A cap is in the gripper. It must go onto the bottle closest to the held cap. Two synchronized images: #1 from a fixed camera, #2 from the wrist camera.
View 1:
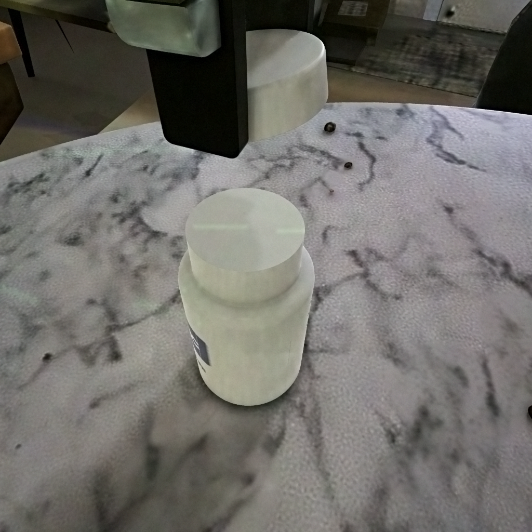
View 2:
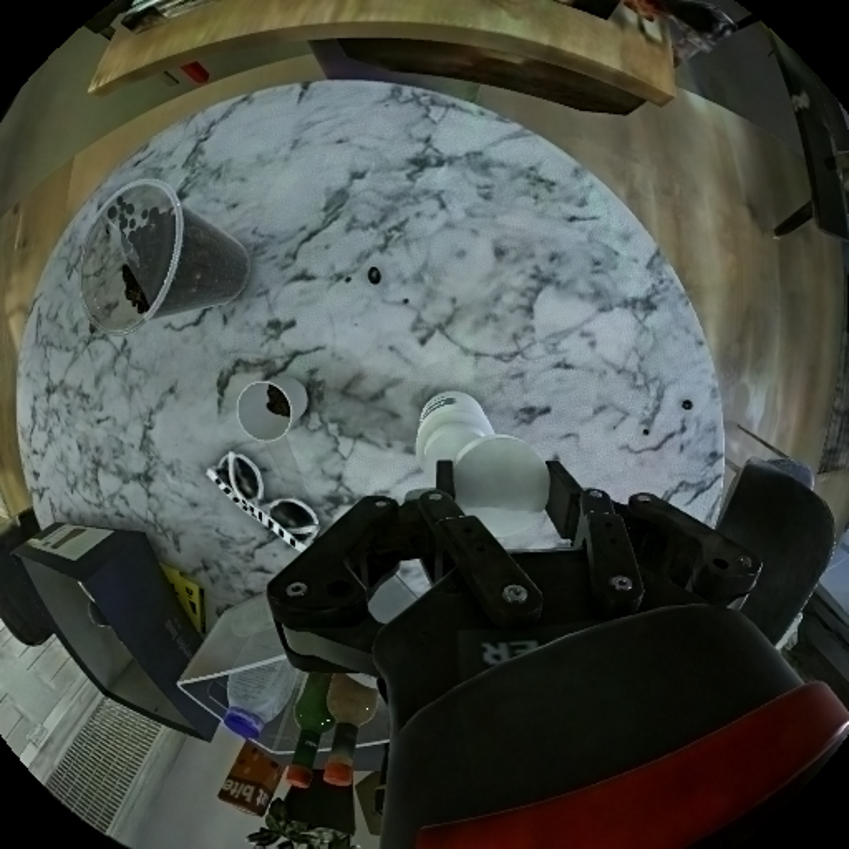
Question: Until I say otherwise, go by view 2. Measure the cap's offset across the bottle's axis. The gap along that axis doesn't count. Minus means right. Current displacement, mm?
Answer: -16.3 mm

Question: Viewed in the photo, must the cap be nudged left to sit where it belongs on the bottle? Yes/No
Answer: Yes

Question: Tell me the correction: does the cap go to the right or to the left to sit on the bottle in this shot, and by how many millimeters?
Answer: To the left, 16.3 millimeters

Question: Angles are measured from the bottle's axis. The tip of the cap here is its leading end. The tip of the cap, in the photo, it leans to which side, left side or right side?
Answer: left

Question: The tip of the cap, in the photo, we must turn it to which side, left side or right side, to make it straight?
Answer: right

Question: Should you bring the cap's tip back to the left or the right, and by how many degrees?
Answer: The right, 3°

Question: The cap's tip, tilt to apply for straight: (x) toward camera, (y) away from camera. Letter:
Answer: x

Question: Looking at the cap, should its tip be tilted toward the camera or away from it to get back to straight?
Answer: toward

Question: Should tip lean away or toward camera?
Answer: toward
